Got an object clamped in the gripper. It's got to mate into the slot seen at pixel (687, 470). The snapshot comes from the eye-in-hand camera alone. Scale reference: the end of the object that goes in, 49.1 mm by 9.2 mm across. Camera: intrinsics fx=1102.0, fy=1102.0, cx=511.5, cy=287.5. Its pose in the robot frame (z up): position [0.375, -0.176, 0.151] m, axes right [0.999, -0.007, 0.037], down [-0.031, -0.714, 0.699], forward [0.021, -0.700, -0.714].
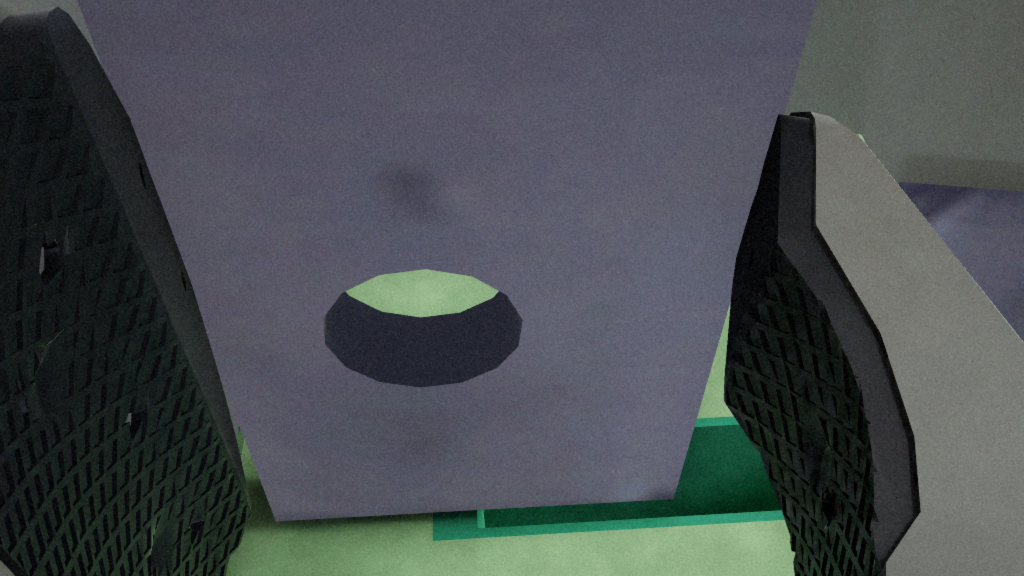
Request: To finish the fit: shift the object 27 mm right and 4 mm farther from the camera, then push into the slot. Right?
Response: Not yet. Swing the object's tail end 7° farther from the camera, pivoting on its leading end. Then make that move, and push it straight in.
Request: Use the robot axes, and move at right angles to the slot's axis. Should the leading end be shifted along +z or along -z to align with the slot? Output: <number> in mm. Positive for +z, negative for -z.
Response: -2
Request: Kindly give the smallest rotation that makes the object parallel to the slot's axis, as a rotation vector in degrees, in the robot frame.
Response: [-8, 0, 1]
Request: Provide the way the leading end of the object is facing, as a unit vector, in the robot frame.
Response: [0.02, -0.99, -0.13]
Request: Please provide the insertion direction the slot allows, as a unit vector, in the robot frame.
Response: [0.04, -1.00, 0.00]
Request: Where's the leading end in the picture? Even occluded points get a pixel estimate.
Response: x=474, y=476
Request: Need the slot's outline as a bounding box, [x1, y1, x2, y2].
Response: [475, 415, 914, 528]
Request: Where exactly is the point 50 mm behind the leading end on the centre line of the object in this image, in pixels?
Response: x=448, y=203
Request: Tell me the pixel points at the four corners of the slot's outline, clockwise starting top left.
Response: x=475, y=440, x=882, y=415, x=914, y=502, x=477, y=528
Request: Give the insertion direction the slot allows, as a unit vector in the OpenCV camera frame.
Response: [0.04, 0.71, 0.70]
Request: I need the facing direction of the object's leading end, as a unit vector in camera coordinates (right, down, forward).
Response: [0.02, 0.62, 0.79]
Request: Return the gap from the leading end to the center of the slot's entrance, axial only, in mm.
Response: 3 mm
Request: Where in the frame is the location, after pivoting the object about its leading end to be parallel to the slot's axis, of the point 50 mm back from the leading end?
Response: x=437, y=154
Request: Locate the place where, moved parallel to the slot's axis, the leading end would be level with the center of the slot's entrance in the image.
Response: x=476, y=492
